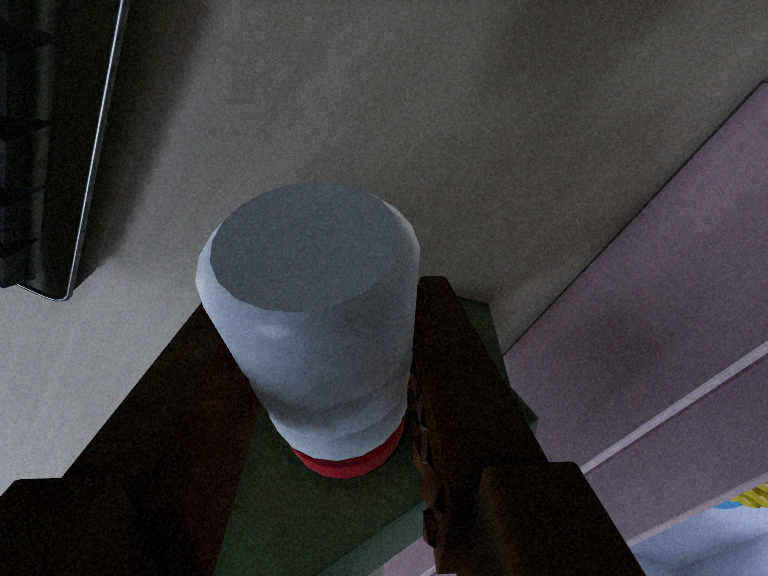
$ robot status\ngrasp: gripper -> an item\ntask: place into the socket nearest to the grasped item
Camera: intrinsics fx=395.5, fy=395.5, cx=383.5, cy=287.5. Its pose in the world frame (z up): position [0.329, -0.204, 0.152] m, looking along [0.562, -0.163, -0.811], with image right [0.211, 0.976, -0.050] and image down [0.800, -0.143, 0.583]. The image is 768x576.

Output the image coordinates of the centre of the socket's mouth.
(352, 412)

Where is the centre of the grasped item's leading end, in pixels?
(346, 417)

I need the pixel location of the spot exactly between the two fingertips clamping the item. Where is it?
(336, 315)

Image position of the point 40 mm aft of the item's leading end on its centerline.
(312, 265)

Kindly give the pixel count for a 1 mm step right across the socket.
5.0

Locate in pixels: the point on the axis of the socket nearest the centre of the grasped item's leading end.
(345, 402)

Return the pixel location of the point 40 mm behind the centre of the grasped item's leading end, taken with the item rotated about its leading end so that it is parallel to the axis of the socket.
(235, 279)

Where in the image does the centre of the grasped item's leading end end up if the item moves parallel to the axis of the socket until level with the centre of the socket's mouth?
(354, 426)

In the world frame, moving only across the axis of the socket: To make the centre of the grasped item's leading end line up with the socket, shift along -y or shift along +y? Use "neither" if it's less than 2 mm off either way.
neither

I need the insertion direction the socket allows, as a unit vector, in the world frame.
[0.96, 0.00, -0.28]

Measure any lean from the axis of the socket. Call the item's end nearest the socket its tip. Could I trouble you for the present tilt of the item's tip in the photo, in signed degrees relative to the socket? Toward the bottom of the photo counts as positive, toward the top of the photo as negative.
+2°

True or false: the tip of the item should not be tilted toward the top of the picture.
False

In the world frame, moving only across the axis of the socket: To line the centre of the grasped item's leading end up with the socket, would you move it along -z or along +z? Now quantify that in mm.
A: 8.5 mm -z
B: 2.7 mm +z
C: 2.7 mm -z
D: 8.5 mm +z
C

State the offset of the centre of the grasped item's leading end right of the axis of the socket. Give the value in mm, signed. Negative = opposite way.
0.5

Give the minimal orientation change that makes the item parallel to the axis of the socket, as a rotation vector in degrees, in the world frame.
[3, 2, 11]

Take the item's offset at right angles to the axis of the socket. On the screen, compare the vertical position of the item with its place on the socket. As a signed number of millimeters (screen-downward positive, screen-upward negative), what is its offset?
+2.8 mm

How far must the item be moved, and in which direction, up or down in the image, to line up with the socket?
2.8 mm up

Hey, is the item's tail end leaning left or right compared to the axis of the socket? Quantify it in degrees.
Right, 12°

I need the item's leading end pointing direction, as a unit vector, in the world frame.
[0.95, -0.20, -0.25]
